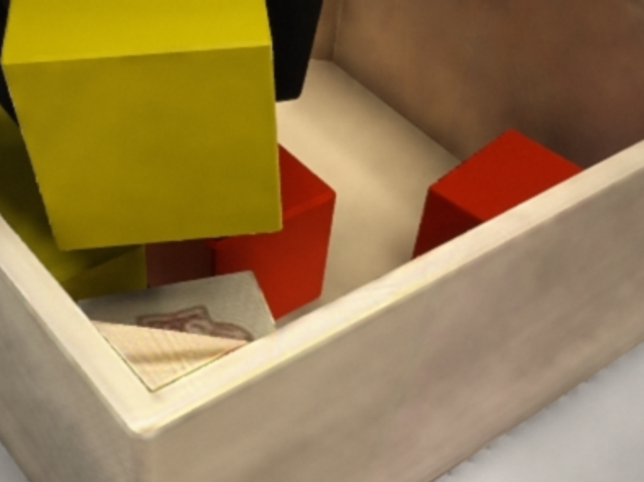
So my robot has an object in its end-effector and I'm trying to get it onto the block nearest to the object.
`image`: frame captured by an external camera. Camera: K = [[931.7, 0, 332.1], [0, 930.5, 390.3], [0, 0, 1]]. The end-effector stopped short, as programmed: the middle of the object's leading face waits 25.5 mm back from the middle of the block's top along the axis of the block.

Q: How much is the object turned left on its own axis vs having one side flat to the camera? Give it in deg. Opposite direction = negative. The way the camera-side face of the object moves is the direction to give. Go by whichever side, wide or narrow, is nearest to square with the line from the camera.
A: 5

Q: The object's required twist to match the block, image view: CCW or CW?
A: CCW

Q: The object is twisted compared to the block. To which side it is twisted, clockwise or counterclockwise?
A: Clockwise

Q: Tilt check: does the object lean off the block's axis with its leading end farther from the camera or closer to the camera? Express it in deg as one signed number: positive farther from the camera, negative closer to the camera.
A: -1

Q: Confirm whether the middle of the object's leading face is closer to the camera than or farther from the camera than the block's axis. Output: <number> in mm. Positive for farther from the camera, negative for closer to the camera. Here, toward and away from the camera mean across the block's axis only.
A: 9.9

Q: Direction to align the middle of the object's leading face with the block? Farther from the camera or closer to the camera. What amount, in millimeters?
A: Closer, 9.9 mm

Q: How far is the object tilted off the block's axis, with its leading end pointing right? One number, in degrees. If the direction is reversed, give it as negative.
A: 6

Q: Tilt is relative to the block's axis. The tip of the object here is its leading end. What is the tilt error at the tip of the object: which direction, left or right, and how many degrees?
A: Right, 6°

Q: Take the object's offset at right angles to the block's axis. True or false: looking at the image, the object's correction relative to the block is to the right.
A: True

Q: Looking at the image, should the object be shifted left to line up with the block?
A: No

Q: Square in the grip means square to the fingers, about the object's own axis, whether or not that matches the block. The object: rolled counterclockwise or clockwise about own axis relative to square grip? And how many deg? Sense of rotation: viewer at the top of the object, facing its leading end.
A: Clockwise, 2 deg

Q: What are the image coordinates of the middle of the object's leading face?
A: (168, 173)

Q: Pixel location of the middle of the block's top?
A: (188, 347)

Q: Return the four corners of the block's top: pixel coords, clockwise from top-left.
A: (73, 297), (253, 266), (309, 399), (111, 442)

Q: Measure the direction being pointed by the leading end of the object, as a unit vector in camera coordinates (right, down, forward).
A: [0.00, 0.63, 0.77]

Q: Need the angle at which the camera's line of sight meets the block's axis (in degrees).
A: 41 deg

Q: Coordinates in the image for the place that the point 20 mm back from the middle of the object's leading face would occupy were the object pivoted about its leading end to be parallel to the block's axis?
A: (164, 42)

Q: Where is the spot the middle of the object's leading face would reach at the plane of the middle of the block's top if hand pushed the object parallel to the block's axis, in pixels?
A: (173, 300)

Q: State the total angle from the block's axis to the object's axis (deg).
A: 6 deg
